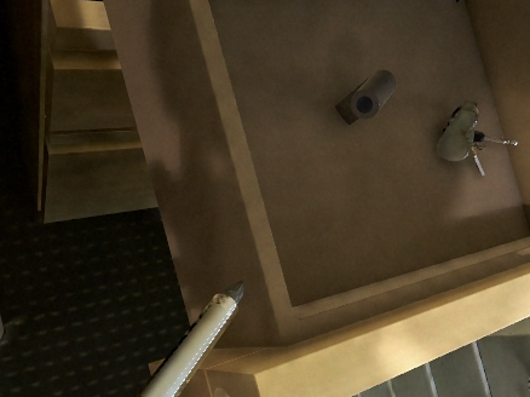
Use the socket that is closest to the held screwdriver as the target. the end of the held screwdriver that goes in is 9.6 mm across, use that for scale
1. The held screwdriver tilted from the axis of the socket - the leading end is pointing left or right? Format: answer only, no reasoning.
Left
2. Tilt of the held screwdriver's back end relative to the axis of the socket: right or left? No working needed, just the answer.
Right
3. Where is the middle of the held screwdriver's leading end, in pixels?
(243, 281)
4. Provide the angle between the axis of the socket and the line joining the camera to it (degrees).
27.5 deg
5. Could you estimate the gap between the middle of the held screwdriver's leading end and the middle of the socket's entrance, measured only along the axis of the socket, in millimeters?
160.5 mm
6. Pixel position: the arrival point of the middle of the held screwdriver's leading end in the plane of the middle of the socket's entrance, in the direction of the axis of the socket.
(382, 104)
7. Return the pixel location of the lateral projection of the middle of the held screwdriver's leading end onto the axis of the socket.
(219, 275)
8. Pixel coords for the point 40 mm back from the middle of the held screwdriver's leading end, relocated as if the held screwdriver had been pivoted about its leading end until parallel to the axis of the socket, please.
(177, 364)
